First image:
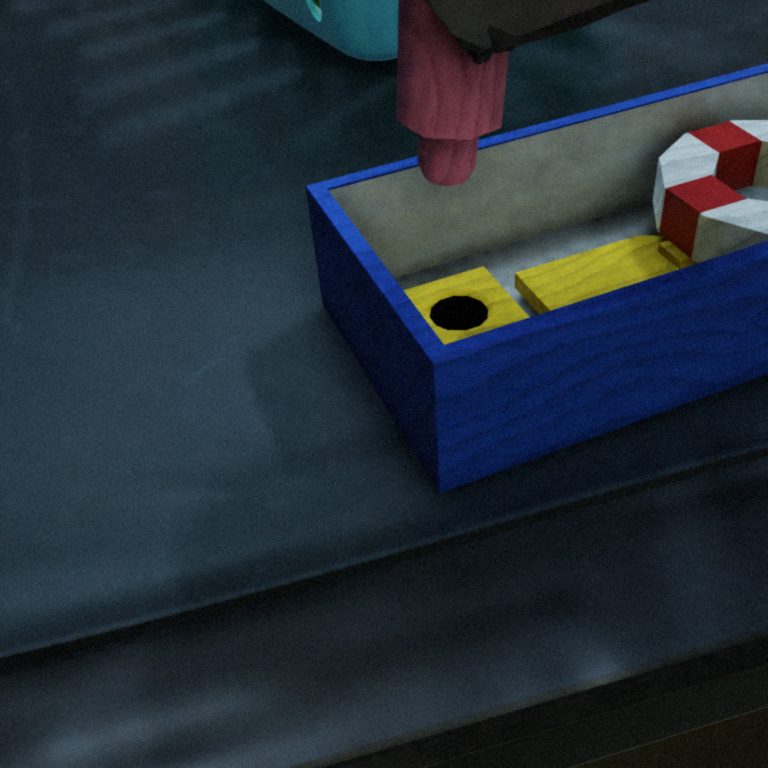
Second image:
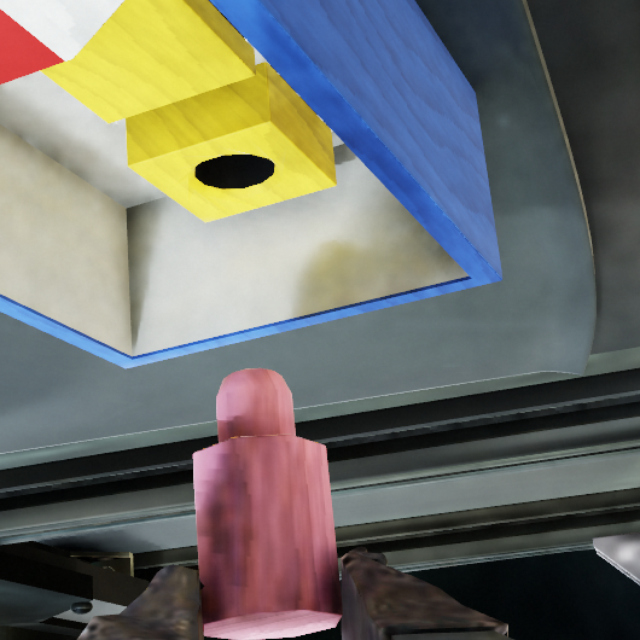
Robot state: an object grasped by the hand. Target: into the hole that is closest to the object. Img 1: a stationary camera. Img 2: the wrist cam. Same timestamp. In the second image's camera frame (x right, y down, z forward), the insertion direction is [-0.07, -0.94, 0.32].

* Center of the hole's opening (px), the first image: (458, 309)
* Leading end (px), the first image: (446, 175)
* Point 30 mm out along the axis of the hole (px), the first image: (455, 170)
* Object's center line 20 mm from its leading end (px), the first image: (453, 62)
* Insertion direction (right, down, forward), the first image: [0.07, 0.74, 0.66]
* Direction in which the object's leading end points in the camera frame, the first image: [-0.01, 0.74, 0.67]
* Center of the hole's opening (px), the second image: (235, 177)
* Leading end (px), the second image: (252, 378)
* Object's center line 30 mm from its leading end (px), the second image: (269, 602)
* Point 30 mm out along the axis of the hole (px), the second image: (250, 380)
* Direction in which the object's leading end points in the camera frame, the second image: [-0.08, -0.92, 0.39]
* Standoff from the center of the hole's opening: 29.2 mm
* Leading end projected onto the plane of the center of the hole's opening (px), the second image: (237, 182)
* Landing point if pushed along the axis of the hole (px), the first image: (450, 310)
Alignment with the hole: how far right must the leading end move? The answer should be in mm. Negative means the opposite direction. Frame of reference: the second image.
-0.3
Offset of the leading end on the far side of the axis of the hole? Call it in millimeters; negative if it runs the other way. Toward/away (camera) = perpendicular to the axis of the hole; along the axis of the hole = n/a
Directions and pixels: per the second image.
1.7
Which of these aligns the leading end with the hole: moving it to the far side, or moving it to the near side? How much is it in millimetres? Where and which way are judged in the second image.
Near side, 1.7 mm
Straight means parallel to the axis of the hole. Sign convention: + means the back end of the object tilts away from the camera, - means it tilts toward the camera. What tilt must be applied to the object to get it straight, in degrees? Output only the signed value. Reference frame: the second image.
+4.6
